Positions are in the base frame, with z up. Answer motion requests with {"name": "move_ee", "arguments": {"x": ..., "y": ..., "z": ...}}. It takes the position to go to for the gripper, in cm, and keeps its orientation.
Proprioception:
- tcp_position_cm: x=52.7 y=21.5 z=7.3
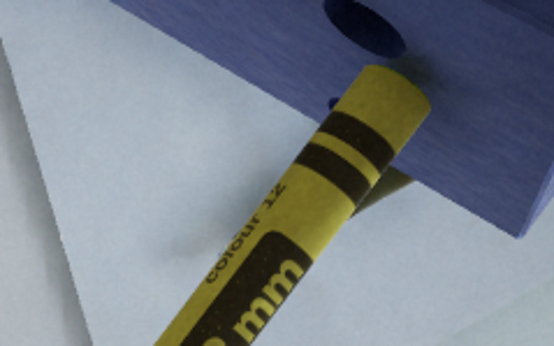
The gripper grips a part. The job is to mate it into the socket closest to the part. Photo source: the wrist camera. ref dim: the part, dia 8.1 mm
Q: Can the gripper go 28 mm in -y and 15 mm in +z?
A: {"name": "move_ee", "arguments": {"x": 52.7, "y": 18.7, "z": 8.8}}
